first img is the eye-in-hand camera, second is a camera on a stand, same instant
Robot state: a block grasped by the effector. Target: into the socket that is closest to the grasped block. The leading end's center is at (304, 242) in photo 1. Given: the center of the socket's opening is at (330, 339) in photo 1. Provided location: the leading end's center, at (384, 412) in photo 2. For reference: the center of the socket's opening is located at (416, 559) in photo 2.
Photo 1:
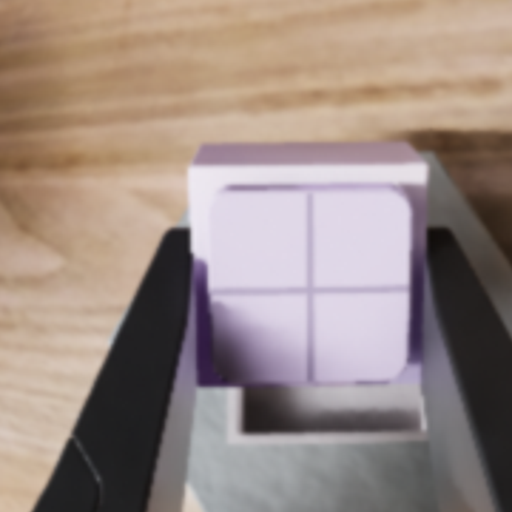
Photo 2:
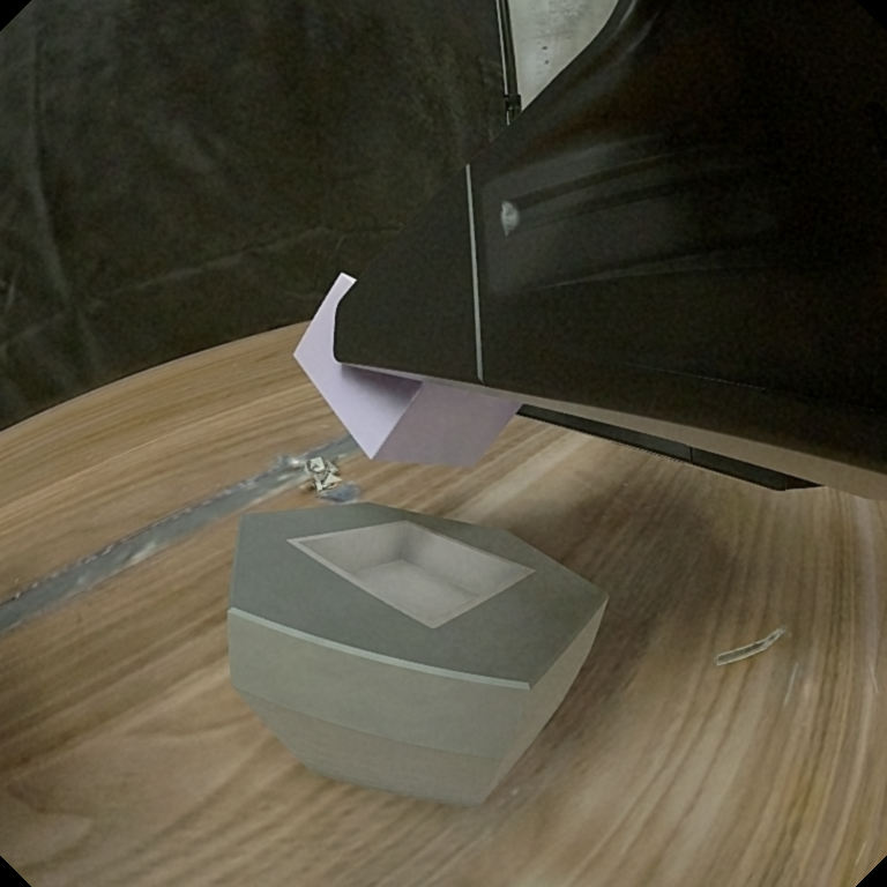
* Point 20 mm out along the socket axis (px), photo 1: (329, 324)
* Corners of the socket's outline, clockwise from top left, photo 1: (236, 250), (420, 246), (427, 430), (237, 434)
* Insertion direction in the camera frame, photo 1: [0.01, 0.31, 0.95]
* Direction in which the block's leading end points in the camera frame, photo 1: [-0.05, -0.18, 0.98]
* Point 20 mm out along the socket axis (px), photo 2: (433, 464)
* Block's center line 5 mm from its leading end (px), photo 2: (397, 393)
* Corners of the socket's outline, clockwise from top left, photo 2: (298, 542), (407, 523), (525, 569), (431, 620)
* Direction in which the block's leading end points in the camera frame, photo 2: [-0.57, 0.76, 0.31]
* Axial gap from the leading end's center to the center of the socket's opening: 28 mm
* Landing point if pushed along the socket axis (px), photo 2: (364, 542)
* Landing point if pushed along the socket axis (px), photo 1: (309, 277)
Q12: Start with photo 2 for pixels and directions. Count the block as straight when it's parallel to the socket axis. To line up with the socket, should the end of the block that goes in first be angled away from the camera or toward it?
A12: toward
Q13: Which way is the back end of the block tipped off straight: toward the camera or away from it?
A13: The back end is tipped toward the camera.
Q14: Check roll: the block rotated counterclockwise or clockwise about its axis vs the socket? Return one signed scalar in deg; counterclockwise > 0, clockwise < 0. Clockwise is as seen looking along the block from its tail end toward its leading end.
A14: 0
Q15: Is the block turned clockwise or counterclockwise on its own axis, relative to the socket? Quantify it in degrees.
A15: 0 degrees
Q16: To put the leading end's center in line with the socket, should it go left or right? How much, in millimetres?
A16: Right, 11 mm
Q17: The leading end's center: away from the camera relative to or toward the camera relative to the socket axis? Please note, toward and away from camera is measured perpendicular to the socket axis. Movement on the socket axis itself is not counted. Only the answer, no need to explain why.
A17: Away
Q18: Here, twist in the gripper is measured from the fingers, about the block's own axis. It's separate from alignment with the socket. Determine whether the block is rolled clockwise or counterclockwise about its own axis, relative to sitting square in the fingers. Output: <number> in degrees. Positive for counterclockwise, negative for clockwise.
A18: 0
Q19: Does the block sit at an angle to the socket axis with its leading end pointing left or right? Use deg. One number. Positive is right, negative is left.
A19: -24
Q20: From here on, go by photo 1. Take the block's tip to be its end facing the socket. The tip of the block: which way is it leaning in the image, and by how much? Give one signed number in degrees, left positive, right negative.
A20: 4°
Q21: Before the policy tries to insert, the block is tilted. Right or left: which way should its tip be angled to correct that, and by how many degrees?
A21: Right, 4 degrees
